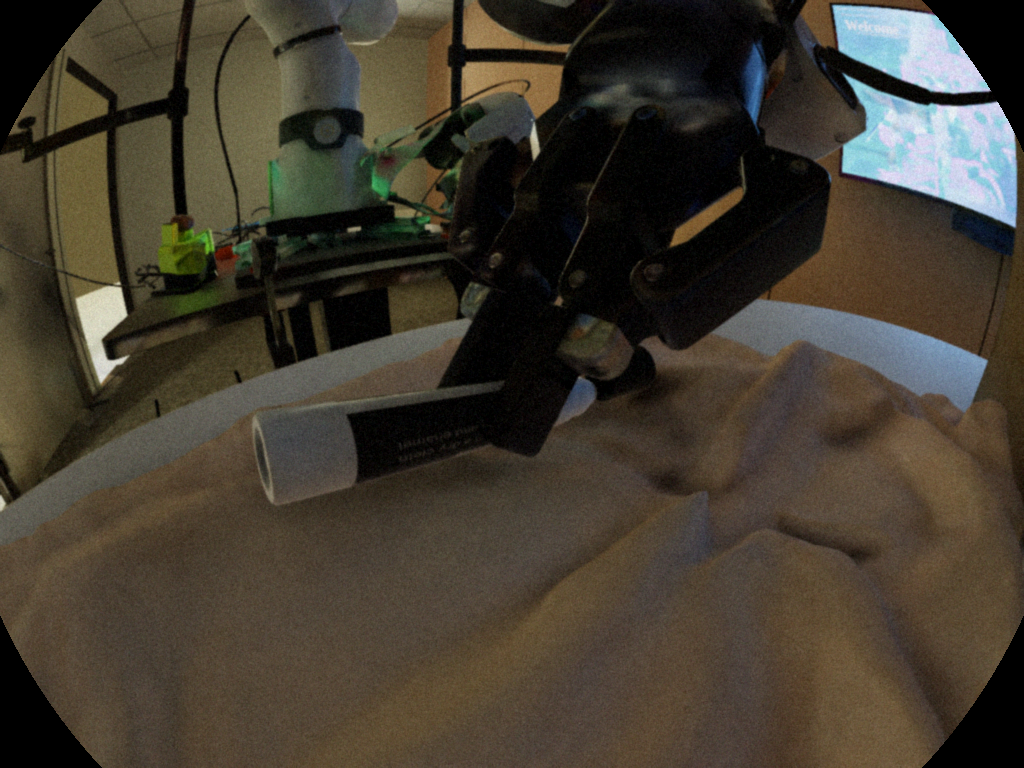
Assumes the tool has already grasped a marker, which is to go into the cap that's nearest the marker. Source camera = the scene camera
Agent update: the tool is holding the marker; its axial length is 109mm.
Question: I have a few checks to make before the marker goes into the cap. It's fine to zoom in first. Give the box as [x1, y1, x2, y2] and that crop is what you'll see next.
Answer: [550, 340, 650, 440]
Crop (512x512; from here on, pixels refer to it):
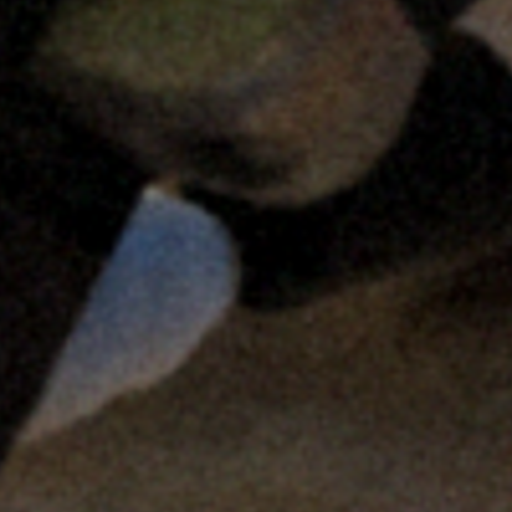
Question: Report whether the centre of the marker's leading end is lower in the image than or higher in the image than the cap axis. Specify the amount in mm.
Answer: 2.2 mm lower
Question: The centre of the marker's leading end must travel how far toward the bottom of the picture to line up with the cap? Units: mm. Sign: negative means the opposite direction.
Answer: -2.2
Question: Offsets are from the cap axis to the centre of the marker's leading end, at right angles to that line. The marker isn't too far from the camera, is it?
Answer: Yes, it is.
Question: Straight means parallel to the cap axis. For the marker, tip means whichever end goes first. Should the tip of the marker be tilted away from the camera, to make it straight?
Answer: No
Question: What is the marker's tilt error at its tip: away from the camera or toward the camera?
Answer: The tip is off by 18° away from the camera.
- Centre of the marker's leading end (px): (193, 265)
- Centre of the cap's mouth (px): (251, 211)
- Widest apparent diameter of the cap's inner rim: 200 px
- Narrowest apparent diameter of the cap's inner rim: 133 px
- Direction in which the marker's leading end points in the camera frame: [0.68, -0.10, 0.72]
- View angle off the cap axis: 48°
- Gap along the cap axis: 5.5 mm
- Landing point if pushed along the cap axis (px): (247, 245)
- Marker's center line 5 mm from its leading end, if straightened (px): (142, 284)
